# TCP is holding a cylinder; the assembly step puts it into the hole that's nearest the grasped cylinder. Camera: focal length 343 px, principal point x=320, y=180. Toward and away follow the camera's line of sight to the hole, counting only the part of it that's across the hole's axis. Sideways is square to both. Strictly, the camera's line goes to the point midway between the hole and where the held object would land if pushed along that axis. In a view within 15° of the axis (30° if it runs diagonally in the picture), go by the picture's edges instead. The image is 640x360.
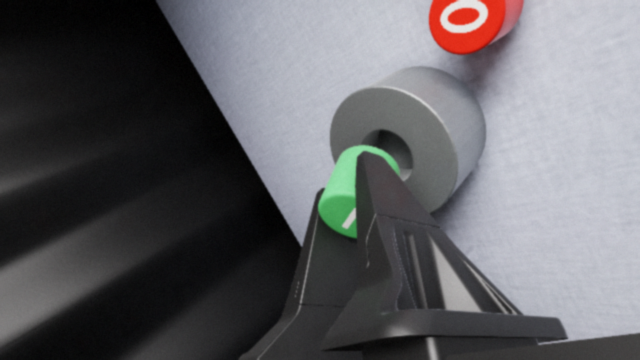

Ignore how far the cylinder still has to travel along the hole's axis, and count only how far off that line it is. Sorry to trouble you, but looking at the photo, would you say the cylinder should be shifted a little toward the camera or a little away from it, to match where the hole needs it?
away
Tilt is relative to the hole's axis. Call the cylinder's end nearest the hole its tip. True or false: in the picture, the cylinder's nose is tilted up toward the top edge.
True
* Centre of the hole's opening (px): x=385, y=157
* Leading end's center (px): x=368, y=168
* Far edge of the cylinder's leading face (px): x=351, y=183
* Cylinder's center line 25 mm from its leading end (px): x=353, y=210
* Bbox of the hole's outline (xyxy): [360, 129, 413, 183]
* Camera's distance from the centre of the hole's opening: 17.4 cm
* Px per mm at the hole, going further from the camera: 1.6
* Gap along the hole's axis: 20.2 mm
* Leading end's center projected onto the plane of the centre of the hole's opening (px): x=390, y=151
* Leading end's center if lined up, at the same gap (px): x=363, y=175
